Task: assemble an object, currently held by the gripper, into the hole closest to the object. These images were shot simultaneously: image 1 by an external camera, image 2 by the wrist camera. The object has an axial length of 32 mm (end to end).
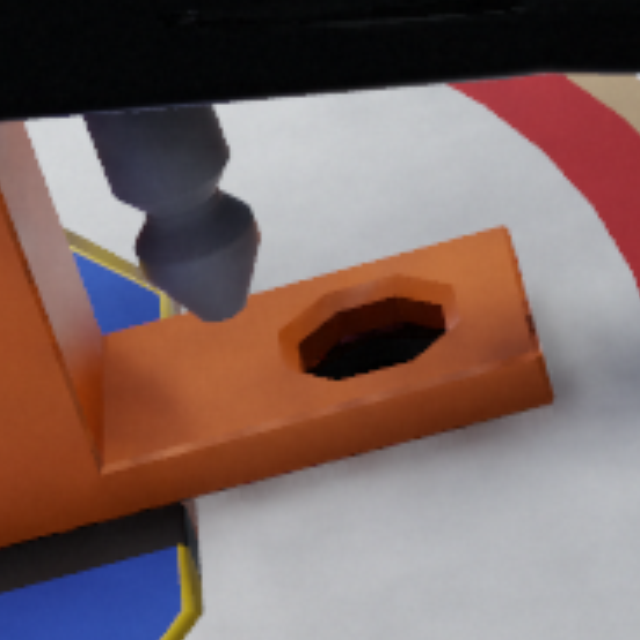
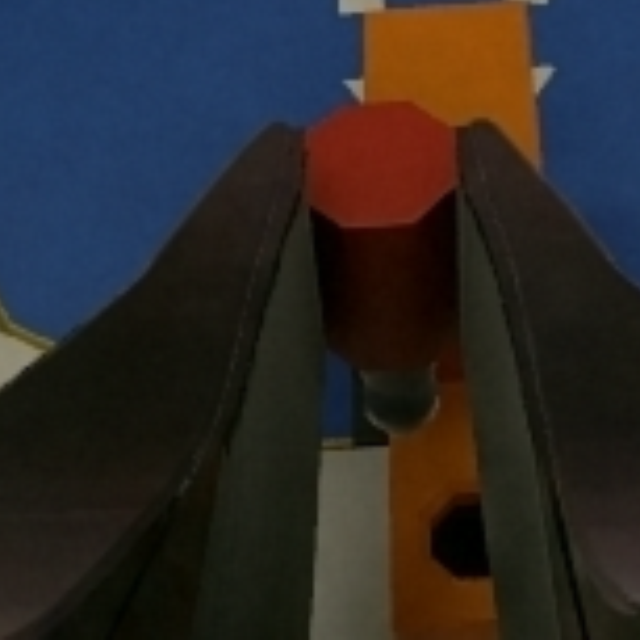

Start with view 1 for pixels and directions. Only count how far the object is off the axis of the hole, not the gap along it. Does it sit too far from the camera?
No.
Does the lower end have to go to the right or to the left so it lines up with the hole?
Right
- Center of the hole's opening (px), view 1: (368, 328)
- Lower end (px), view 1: (224, 313)
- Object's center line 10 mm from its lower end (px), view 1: (158, 138)
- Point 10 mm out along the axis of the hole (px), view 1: (312, 158)
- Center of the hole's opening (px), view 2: (475, 530)
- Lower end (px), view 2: (404, 427)
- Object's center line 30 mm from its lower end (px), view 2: (378, 174)
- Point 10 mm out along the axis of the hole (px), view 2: (470, 458)
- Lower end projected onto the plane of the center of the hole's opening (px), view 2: (408, 467)
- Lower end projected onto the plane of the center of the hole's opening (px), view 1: (258, 410)
